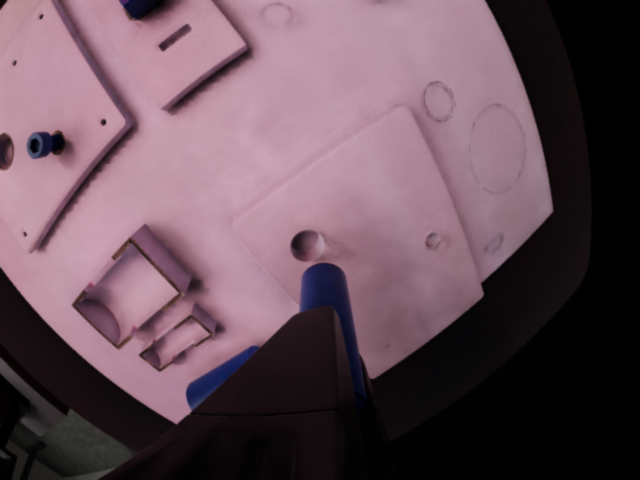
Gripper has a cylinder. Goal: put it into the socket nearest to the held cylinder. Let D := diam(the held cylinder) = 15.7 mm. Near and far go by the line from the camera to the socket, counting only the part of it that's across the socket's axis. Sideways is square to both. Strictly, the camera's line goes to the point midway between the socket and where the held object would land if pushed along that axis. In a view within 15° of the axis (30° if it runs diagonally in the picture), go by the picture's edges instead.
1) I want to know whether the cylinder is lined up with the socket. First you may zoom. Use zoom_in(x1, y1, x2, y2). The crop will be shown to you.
zoom_in(240, 180, 380, 320)
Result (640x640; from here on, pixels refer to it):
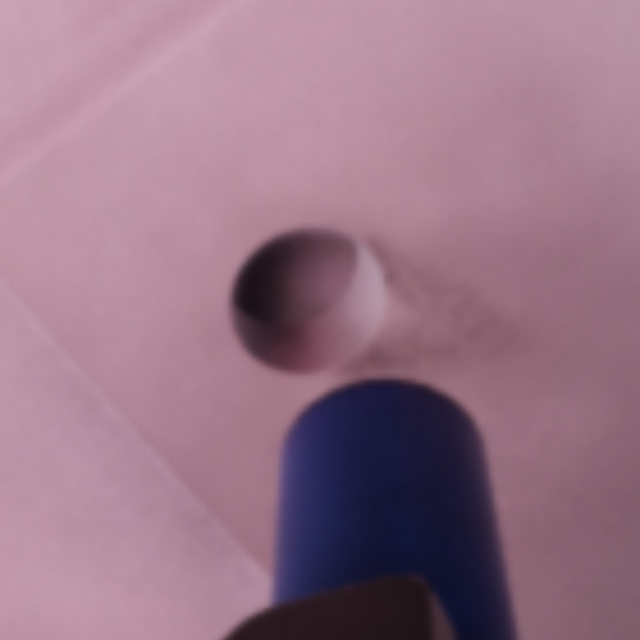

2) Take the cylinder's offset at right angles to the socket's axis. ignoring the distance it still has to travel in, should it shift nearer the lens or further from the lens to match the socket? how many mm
further from the lens, 5.3 mm

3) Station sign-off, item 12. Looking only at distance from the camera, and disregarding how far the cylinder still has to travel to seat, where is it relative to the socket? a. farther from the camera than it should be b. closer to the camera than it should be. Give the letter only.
b

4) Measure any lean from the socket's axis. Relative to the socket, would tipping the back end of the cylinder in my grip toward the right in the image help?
Yes

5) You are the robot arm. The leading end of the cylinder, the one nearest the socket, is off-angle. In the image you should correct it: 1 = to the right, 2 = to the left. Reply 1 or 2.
2

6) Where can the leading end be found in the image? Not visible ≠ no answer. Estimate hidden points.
(383, 463)

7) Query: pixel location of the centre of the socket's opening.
(308, 302)

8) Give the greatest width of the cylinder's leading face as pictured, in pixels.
206

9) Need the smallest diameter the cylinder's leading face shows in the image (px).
168

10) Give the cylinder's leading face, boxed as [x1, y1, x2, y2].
[279, 374, 485, 544]

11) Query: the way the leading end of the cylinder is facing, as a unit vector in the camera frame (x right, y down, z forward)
[-0.02, -0.45, 0.90]

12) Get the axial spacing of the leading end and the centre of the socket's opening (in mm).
44.4

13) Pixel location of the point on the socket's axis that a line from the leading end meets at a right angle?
(411, 514)

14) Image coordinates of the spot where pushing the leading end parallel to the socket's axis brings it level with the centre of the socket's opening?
(287, 262)

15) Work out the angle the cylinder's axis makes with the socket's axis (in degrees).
13
